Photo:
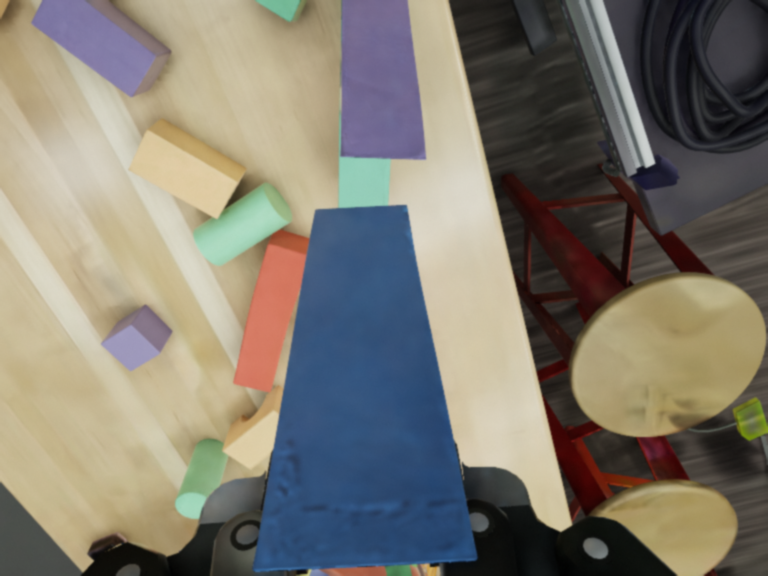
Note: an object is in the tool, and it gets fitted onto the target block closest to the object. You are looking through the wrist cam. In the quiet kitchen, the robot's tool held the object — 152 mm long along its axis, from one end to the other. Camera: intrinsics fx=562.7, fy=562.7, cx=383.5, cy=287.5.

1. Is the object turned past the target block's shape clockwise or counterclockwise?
counterclockwise
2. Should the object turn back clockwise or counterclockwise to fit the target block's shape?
clockwise
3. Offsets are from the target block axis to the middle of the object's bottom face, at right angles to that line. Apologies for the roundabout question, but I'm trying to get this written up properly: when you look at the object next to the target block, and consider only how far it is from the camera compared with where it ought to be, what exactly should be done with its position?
Move it closer to the camera
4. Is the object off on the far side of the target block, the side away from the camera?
Yes
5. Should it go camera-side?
Yes.
